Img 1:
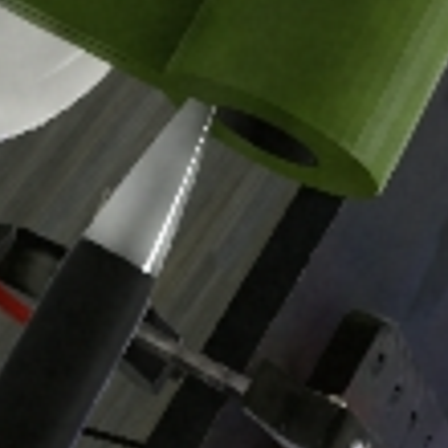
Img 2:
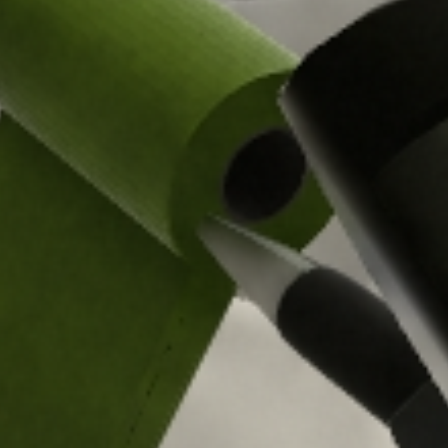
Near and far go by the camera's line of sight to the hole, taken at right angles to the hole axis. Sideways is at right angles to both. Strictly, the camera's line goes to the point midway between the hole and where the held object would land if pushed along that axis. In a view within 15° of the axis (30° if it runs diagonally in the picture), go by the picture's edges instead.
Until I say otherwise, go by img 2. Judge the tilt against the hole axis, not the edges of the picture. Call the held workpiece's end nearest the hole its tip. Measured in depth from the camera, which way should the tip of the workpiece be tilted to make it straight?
Away from the camera
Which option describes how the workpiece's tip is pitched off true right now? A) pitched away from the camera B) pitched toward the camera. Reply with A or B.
B
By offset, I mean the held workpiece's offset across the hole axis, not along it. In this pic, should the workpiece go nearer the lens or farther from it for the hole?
Farther
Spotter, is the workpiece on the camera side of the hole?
Yes
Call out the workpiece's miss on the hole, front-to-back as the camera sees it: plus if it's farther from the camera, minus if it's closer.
-4.0 mm
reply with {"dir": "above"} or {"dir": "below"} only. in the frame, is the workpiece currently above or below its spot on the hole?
{"dir": "below"}
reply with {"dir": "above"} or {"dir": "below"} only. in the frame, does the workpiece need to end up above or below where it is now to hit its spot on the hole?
{"dir": "above"}
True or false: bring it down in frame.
False
